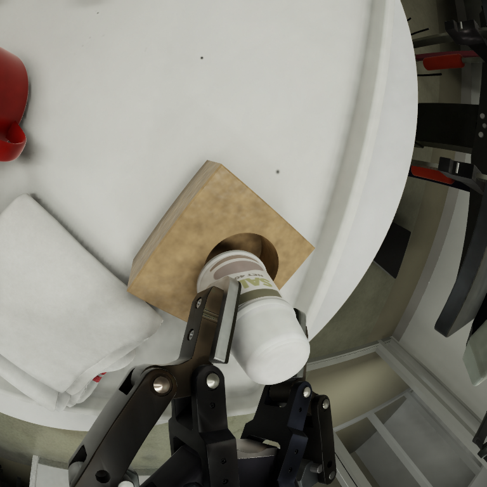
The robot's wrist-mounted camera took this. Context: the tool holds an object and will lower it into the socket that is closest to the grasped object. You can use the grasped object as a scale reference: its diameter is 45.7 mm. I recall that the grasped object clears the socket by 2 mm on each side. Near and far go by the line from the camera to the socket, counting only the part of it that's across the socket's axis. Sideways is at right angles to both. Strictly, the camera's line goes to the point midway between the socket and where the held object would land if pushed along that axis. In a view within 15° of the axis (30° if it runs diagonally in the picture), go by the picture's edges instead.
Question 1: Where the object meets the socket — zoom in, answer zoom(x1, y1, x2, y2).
zoom(110, 200, 350, 440)
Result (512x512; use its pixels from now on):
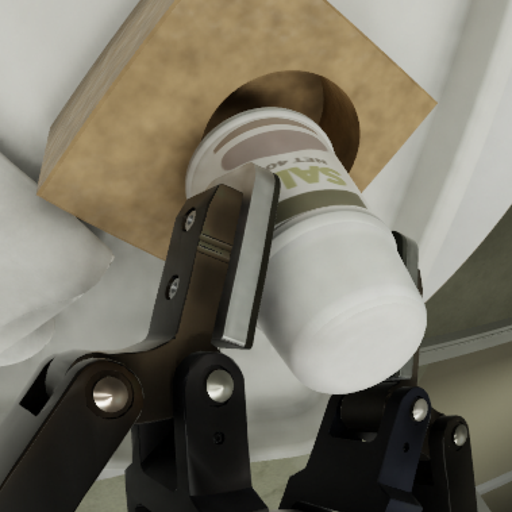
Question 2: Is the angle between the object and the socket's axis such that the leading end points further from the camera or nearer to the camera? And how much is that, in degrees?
1 deg further
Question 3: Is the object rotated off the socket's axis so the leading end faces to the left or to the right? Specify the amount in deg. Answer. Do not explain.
1 deg left
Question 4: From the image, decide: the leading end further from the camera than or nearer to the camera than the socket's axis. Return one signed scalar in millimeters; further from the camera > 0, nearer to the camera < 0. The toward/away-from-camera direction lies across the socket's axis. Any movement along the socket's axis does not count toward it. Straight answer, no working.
3.7
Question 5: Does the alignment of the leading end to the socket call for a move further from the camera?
No
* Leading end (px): (261, 178)
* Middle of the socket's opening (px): (283, 150)
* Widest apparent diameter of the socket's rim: 168 px
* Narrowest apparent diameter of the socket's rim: 141 px
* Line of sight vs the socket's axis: 33 deg
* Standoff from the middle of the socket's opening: 1.5 mm
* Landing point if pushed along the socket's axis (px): (260, 175)
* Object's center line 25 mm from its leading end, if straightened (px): (287, 227)
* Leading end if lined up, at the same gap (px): (284, 152)
